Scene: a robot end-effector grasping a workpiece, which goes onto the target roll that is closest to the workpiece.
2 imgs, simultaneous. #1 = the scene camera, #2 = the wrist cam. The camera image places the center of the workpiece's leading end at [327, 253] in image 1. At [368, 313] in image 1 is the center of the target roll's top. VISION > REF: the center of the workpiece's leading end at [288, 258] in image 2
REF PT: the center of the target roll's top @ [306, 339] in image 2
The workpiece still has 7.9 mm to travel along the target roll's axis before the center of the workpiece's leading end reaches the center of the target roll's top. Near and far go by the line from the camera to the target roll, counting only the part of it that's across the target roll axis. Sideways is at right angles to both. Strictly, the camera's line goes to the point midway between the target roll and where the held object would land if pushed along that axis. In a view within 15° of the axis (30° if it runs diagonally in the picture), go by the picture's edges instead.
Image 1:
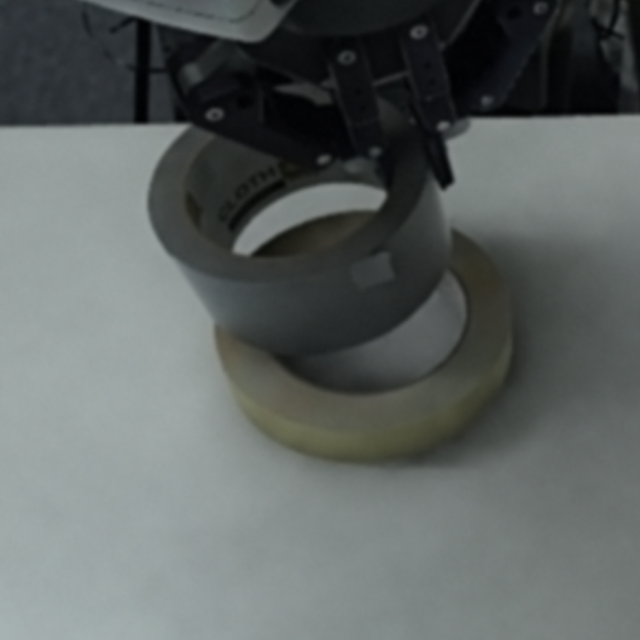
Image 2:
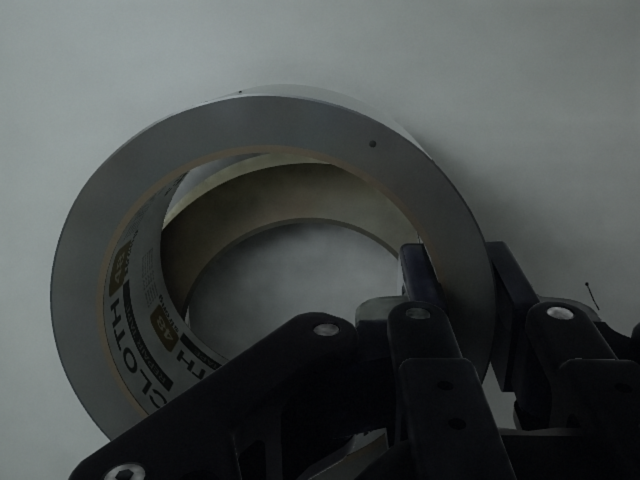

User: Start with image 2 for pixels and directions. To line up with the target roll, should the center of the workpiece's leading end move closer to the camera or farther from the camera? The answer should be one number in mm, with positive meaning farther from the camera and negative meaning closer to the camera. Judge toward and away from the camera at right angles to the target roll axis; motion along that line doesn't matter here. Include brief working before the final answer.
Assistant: Image 2: leading end at [288, 258], target roll at [306, 339]
Image 1: leading end at [327, 253], target roll at [368, 313]
Let g be the gap along the axis, d the offset away from image 2's camera, and s the offset to the right in image 2
s ≈ 0.2 mm
In image 2 it looks -24.5 mm out along the axis: 0.44 g + 0.9 d = -24.5
In image 1 it looks 27.6 mm out along the axis: 0.6 g - 0.73 d + 0.31 s = 27.6
Solving: g = 8.0 mm, d = -31.1 mm
So: 31.1
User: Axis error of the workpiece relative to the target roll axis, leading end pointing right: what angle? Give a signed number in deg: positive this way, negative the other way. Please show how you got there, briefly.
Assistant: Leading end at [288, 258]
30 mm back along its center line: [279, 293]
If it were straight, that would be at [297, 295]
The difference has a component of 16.8 px left
At about 3.92 px/mm, that's 16.8 / 3.92 = 4.3 mm
Its rear end leans asin(4.3 / 30) = 8° that way, so its leading end points right
So: 8
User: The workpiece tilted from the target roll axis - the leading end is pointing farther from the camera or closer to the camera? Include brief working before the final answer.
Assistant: Leading end at [288, 258]
30 mm back along its center line: [279, 293]
If it were straight, that would be at [297, 295]
The difference has a component of 5.4 px closer to the camera
At about 3.65 px/mm, that's 5.4 / 3.65 = 1.5 mm
Its rear end leans asin(1.5 / 30) = 3° that way, so its leading end points farther from the camera
So: Farther
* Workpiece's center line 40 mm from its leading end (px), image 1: [298, 191]
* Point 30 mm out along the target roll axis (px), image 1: [360, 268]
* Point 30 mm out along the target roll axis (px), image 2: [316, 385]
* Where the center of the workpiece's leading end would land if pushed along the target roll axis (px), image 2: [286, 250]
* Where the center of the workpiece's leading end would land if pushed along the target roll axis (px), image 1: [329, 264]
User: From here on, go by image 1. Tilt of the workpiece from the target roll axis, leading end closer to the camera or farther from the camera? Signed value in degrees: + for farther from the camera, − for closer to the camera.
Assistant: 0
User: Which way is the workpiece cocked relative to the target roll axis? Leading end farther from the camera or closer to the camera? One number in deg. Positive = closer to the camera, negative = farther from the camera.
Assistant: 0
